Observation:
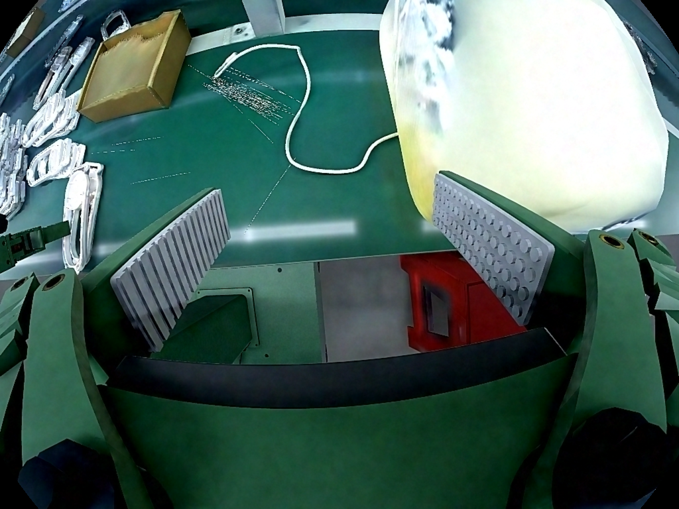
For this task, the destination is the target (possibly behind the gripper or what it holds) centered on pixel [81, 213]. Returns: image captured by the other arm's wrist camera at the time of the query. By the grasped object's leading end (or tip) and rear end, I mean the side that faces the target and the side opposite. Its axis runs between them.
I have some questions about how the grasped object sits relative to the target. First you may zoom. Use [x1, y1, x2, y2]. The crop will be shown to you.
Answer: [0, 120, 210, 330]
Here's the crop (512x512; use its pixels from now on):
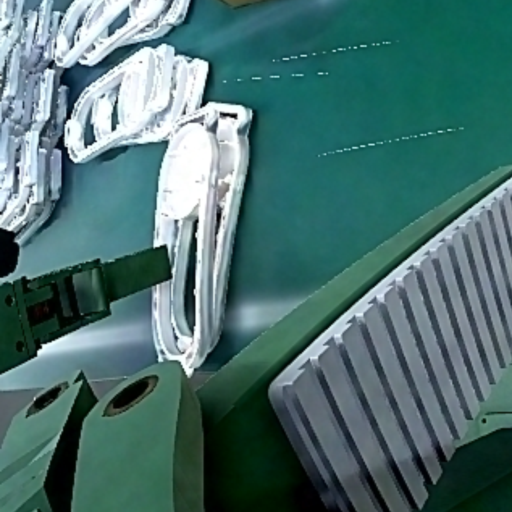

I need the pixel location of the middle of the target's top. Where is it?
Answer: (198, 228)

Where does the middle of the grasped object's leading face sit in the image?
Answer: (191, 245)

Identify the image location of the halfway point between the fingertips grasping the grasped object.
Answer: (158, 264)

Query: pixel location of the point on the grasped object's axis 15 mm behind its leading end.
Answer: (175, 243)

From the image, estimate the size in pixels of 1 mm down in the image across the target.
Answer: 1.5

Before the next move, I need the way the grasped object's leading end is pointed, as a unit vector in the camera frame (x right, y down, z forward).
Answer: [-0.02, 0.01, 1.00]

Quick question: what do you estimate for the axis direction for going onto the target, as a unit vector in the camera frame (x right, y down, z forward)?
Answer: [-0.02, -0.05, 1.00]

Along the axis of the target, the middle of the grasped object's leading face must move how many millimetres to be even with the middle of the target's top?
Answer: 5.4 mm

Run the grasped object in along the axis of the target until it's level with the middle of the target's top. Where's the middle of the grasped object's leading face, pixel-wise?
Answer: (197, 245)

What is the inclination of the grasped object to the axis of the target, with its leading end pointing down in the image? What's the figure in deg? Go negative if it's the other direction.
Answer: 4
